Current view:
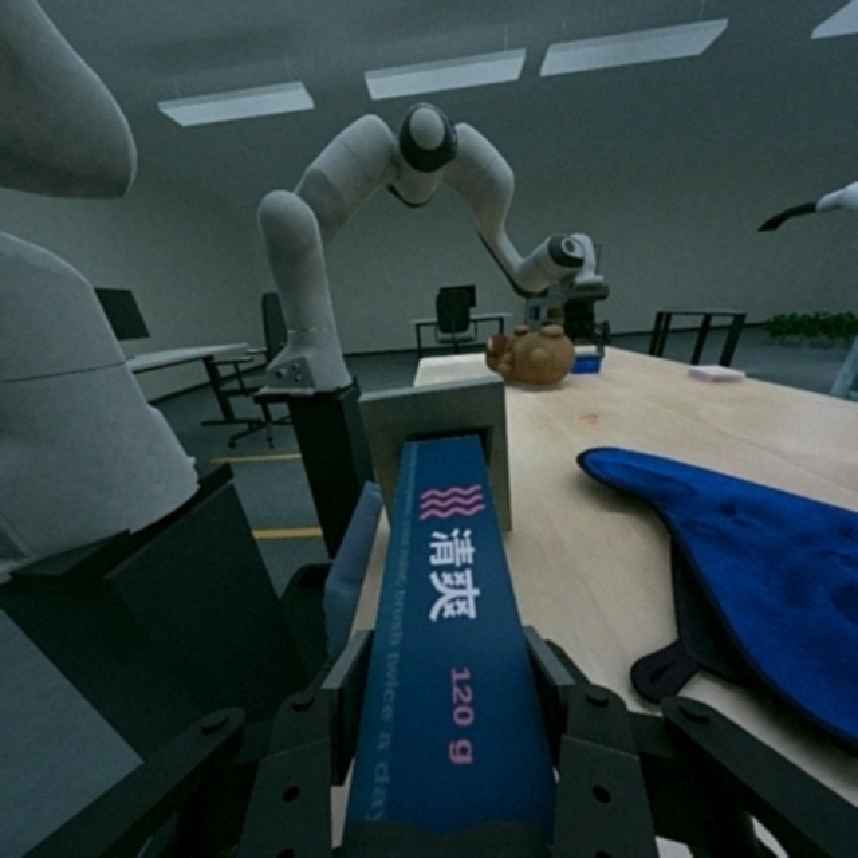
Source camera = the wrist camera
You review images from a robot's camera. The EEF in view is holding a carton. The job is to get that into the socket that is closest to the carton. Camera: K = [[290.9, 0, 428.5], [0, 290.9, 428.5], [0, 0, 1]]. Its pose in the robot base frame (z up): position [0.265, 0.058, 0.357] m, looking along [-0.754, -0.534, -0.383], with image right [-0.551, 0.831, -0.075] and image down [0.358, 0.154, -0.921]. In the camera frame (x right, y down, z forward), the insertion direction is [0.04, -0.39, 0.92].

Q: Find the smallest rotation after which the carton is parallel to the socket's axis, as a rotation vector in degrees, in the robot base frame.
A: [5, -8, 0]
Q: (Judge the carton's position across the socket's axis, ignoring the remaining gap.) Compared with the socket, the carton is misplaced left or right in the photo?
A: Left
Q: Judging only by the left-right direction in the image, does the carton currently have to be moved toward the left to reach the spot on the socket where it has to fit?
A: No
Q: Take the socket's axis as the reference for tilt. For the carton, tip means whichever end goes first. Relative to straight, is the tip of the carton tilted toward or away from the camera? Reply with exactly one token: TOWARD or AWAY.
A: TOWARD
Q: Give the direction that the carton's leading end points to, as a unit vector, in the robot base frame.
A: [-0.84, -0.51, 0.16]
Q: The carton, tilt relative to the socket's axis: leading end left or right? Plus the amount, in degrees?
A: Left, 0.2°
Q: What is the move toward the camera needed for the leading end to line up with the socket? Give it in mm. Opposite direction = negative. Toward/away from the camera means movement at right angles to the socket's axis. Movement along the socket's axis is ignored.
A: 0.7
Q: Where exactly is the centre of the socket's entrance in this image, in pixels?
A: (449, 450)
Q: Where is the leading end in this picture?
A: (440, 455)
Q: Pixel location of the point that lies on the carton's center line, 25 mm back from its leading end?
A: (440, 479)
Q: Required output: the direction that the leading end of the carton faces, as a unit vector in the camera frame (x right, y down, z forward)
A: [0.03, -0.53, 0.85]
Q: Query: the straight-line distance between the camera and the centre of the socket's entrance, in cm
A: 21.2 cm
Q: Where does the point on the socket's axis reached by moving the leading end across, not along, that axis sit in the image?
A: (449, 454)
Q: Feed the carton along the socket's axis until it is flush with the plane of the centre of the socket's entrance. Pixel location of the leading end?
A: (440, 451)
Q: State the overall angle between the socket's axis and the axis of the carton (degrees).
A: 9.0°
